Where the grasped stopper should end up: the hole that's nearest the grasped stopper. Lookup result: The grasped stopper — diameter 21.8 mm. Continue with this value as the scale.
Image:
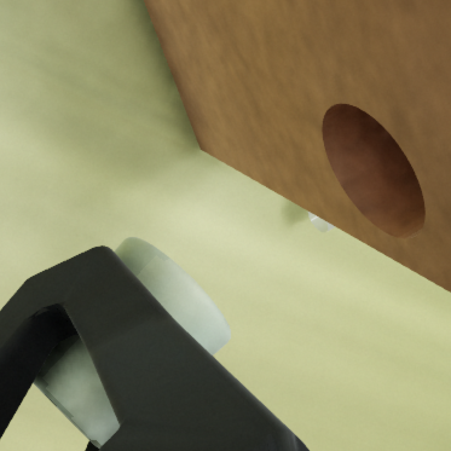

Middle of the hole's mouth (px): [370, 172]
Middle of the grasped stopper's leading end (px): [179, 286]
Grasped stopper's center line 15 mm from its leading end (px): [109, 356]
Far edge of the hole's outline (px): [343, 189]
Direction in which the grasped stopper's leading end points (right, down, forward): [0.71, -0.69, 0.16]
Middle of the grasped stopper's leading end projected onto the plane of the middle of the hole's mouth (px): [368, 172]
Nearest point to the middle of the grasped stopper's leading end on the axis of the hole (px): [181, 287]
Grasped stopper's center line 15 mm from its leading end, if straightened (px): [95, 337]

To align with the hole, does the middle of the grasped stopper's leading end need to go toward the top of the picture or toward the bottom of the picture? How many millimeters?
Down, 0.2 mm

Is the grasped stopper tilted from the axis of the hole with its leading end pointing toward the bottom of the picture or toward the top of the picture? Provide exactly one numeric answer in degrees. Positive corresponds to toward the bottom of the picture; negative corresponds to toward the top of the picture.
-14

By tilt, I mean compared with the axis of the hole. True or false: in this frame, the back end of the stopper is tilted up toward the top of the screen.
False

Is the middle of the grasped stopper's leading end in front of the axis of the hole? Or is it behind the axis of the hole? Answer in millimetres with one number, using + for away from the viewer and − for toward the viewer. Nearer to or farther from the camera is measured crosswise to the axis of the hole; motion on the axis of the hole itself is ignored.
0.5
